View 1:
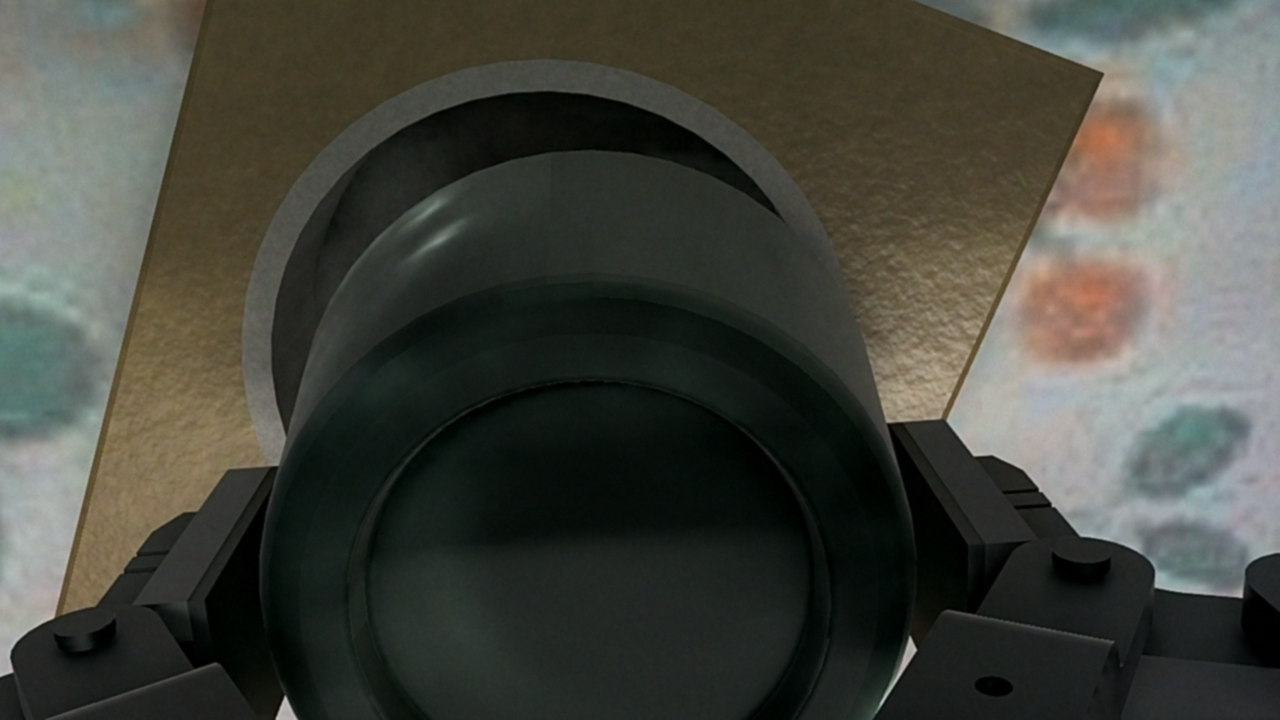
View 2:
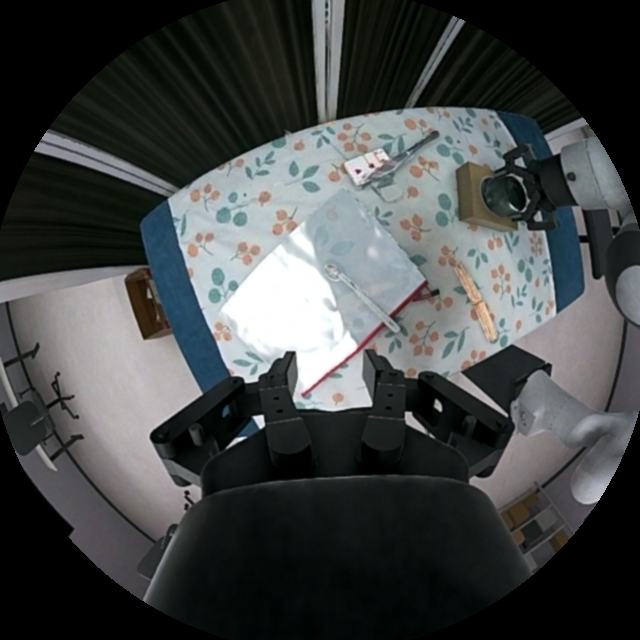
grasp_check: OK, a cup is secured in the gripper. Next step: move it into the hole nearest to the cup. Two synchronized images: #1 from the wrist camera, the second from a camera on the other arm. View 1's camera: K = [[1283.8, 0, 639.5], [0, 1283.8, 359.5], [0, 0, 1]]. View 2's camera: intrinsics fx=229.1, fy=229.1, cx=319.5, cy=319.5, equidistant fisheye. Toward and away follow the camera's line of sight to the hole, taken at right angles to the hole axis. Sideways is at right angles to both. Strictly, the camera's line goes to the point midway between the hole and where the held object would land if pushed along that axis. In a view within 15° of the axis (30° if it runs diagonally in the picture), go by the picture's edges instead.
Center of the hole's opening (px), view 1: (549, 371)
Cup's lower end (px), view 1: (590, 439)
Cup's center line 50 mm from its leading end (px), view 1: (591, 612)
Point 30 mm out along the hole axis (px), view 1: (538, 450)
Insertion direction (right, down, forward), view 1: [-0.02, -0.31, 0.95]
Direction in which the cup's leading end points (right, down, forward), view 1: [-0.04, -0.28, 0.96]
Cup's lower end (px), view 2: (498, 198)
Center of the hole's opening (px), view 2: (495, 196)
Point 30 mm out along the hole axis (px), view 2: (505, 192)
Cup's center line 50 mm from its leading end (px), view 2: (516, 192)
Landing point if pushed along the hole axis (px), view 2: (495, 199)
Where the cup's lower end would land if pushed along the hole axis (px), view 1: (592, 409)
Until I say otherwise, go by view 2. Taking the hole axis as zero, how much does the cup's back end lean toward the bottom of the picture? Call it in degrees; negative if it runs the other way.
+1
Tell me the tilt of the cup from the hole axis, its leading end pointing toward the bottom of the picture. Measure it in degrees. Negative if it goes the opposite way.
-1
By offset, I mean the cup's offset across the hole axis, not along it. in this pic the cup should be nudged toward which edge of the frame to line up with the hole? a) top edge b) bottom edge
a
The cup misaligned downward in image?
Yes
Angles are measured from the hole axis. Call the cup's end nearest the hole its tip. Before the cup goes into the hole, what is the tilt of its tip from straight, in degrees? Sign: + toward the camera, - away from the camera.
+2°
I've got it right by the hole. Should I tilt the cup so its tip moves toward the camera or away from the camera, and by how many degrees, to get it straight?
Tip away from the camera, 2°
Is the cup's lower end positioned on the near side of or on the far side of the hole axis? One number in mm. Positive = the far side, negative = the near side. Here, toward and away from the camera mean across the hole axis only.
-6.5
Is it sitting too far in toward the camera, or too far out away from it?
Too far in toward the camera
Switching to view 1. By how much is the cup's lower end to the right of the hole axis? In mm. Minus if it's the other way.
+6.5
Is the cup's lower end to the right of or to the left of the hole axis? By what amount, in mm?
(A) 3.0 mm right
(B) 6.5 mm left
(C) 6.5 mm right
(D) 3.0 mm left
C
